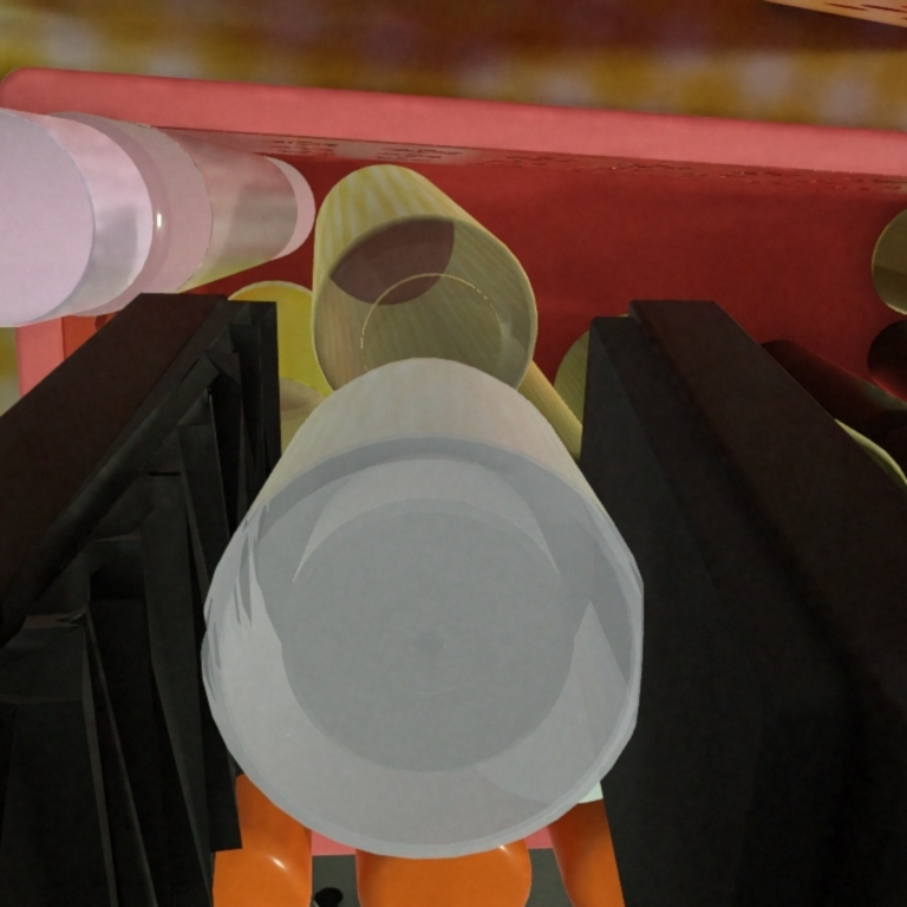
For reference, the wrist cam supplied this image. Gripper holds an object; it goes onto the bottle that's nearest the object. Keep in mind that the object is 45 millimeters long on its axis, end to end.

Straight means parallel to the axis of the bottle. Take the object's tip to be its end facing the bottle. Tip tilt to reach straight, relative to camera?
10° toward the camera.
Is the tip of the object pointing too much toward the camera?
No
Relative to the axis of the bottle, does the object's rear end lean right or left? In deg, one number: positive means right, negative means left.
-2
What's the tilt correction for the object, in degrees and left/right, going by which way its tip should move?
2° left
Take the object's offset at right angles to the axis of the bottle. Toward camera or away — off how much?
2.4 mm away from the camera.
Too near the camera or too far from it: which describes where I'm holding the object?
Too far from it.
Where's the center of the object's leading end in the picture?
[426, 478]
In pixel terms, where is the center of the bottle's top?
[433, 346]
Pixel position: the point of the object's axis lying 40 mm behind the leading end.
[428, 629]
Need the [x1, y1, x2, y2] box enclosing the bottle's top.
[362, 275, 502, 413]
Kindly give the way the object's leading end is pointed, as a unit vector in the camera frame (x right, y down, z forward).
[-0.03, -0.19, 0.98]
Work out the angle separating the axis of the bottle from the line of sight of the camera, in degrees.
15°
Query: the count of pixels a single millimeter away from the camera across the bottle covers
7.6
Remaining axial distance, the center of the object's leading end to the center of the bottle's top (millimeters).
35.3 mm
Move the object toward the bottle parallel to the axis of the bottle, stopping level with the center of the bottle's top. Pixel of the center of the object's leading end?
[398, 377]
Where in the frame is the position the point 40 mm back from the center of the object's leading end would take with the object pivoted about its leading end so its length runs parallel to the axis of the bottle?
[494, 724]
